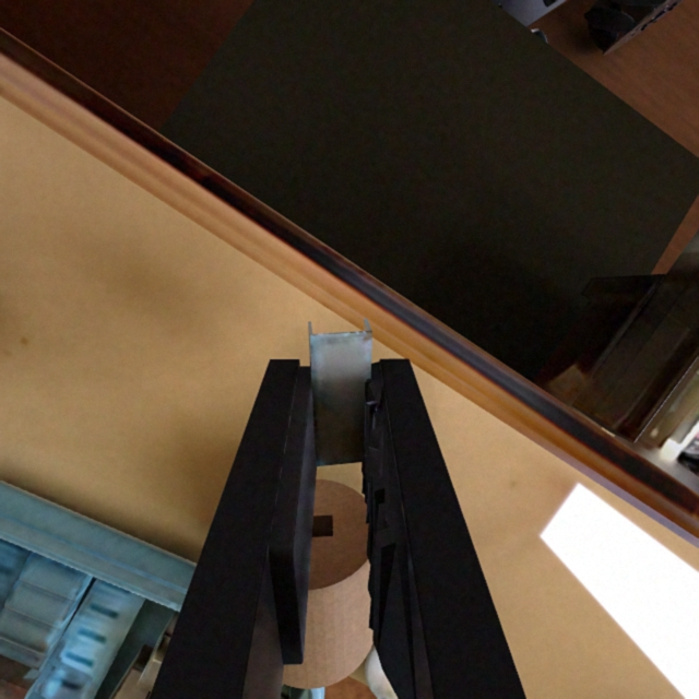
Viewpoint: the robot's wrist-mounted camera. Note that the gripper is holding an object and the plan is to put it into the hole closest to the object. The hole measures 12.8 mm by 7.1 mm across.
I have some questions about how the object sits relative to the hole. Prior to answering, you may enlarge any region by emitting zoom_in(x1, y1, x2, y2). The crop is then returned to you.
zoom_in(120, 250, 510, 640)
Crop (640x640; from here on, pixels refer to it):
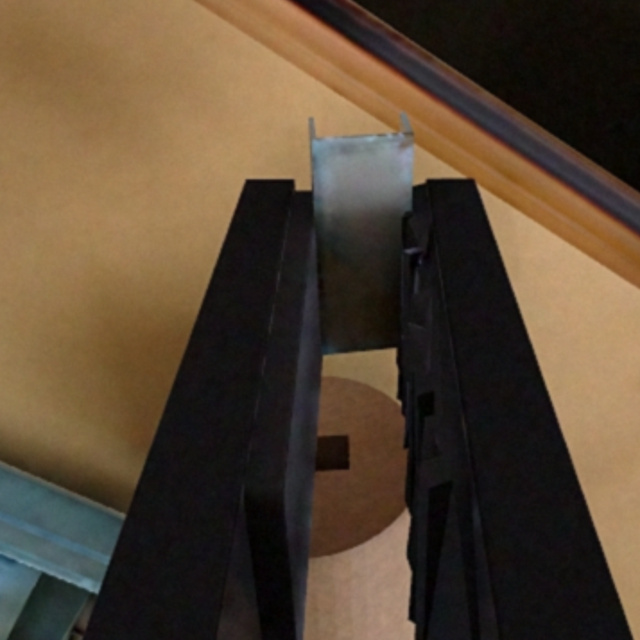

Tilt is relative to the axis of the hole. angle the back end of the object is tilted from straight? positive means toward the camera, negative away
+4°

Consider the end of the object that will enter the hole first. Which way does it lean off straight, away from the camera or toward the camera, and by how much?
Away from the camera, 4°

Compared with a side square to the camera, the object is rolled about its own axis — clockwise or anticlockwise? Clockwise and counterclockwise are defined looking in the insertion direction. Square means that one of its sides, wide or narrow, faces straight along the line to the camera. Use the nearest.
anticlockwise

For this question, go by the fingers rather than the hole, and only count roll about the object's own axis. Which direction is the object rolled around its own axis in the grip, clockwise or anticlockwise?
anticlockwise

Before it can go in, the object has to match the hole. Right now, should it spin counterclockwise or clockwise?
clockwise

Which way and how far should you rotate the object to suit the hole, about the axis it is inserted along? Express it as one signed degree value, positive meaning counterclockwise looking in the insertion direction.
-4°

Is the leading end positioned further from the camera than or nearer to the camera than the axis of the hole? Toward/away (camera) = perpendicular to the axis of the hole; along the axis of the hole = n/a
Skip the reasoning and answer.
nearer

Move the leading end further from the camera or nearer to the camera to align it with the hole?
further

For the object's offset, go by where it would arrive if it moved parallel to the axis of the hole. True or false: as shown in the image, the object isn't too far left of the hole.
True

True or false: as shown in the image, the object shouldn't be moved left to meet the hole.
False
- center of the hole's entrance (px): [309, 453]
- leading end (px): [361, 335]
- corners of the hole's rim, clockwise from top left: [270, 439], [348, 434], [349, 469], [267, 474]
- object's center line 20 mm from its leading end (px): [360, 217]
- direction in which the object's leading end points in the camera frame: [0.00, 0.88, 0.48]
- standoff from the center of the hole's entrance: 25 mm
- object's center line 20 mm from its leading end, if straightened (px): [359, 211]
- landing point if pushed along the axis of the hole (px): [364, 463]
